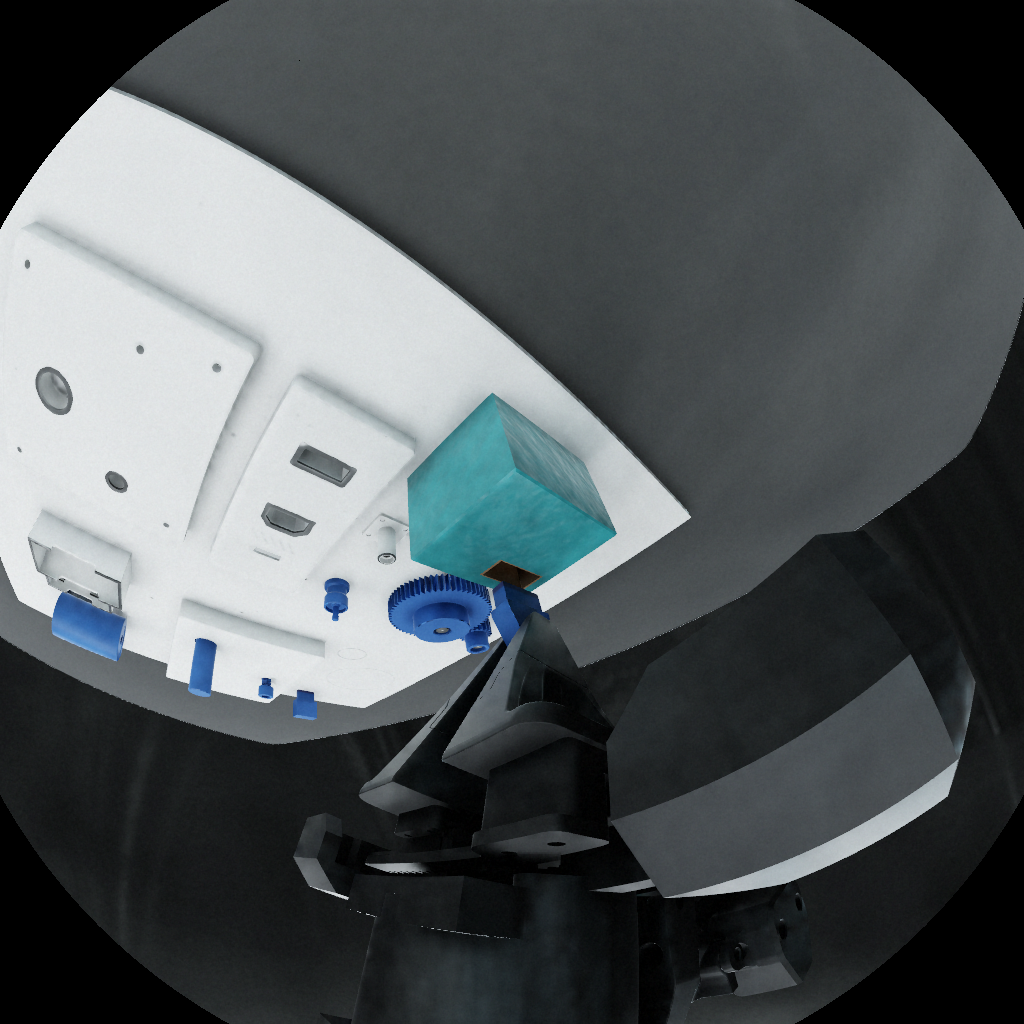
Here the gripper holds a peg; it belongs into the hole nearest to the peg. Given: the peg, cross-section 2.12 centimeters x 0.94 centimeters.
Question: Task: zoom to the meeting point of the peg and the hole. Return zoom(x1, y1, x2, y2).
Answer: zoom(450, 550, 570, 670)
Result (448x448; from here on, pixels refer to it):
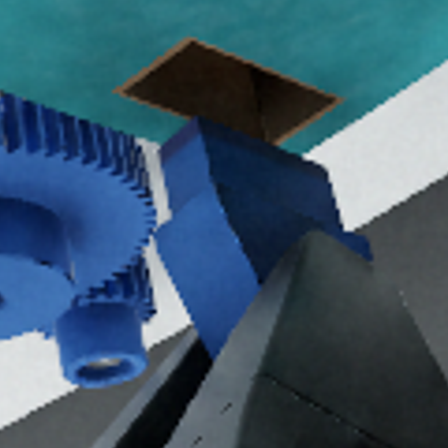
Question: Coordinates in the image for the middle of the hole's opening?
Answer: [232, 96]
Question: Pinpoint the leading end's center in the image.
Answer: [244, 158]
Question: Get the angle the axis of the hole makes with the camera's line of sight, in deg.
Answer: 59
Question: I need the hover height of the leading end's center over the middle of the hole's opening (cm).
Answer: 0.55
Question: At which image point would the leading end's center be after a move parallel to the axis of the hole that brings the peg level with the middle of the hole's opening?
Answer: [233, 113]
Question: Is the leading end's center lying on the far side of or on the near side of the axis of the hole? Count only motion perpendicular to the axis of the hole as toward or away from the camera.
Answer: Far side
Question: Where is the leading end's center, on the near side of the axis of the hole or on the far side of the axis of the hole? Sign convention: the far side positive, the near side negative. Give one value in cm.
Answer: +0.35
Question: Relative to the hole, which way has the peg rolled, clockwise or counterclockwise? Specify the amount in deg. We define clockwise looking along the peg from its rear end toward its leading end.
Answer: 3° counterclockwise
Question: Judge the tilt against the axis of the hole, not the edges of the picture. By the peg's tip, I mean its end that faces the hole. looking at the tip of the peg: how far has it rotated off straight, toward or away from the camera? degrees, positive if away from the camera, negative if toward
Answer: +7°
